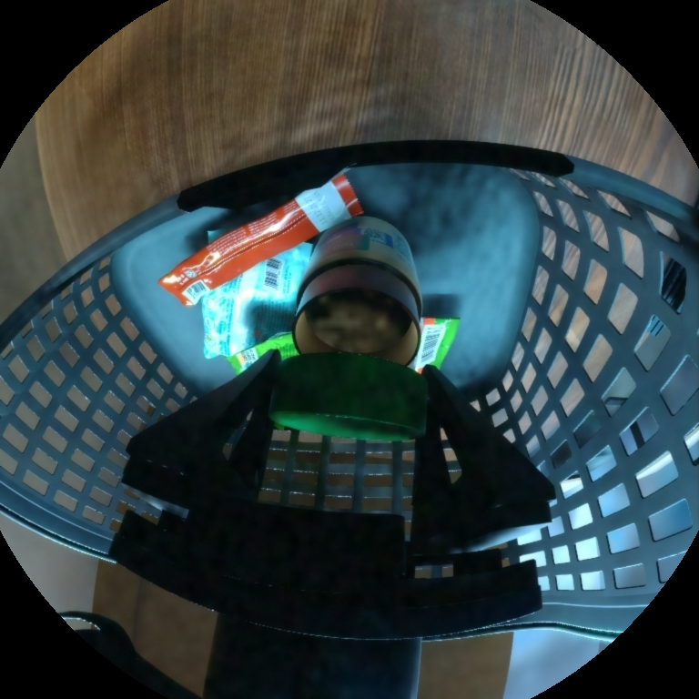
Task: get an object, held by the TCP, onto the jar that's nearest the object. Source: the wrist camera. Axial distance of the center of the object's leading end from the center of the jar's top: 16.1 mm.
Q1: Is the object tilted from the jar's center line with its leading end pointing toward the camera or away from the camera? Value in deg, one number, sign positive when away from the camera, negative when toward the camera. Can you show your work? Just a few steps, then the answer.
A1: If it were straight, the object would be seen about 53° from end-on
It's seen about 73° from end-on
Its back end leans 73 - 53 = 20° away from the camera, so its leading end points toward the camera
Answer: -20

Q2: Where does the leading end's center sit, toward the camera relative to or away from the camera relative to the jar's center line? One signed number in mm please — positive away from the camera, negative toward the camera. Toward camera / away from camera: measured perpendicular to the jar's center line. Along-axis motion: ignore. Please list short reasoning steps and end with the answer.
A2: Leading end at (351,383), jar at (355,342)
Gap along the axis ≈ 16.1 mm
Pushed straight on, it lands at (354,356)
Its miss has a component of 13.5 px away from the camera
Scale that way ≈ 1.51 px/mm
Offset = 13.5 / 1.51 = 8.9 mm
Answer: 8.9

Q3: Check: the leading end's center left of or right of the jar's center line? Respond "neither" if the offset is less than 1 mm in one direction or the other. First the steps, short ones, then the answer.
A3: Leading end at (351,383), jar at (355,342)
Gap along the axis ≈ 16.1 mm
Pushed straight on, it lands at (354,356)
Its miss has a component of 0.2 px left
Scale that way ≈ 2.16 px/mm
Offset = 0.2 / 2.16 = 0.1 mm
Answer: neither
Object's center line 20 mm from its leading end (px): (346,428)
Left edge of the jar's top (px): (291,336)
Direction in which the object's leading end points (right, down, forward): [0.12, -0.90, 0.41]
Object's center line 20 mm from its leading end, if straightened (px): (347,423)
